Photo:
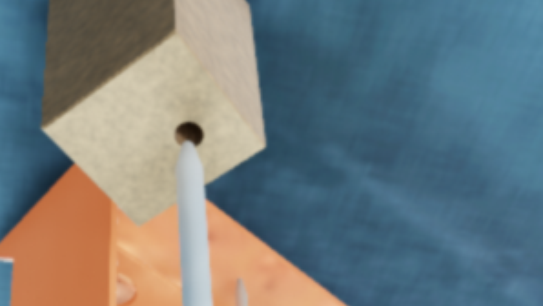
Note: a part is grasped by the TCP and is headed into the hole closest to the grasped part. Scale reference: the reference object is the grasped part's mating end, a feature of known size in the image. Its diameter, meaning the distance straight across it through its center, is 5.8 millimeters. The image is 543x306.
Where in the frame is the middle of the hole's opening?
[188, 135]
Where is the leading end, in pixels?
[187, 146]
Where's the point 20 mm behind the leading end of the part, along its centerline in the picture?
[191, 215]
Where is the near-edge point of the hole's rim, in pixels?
[188, 121]
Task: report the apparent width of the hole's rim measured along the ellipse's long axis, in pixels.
30
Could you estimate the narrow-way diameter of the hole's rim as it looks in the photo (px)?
26
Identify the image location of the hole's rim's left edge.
[173, 135]
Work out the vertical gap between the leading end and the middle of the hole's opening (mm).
4.0
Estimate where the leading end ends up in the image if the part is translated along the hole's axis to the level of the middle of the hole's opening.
[187, 134]
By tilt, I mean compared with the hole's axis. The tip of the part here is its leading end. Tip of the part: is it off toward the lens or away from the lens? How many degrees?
Toward the lens, 5°
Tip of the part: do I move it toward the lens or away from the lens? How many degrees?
Away from the lens, 5°
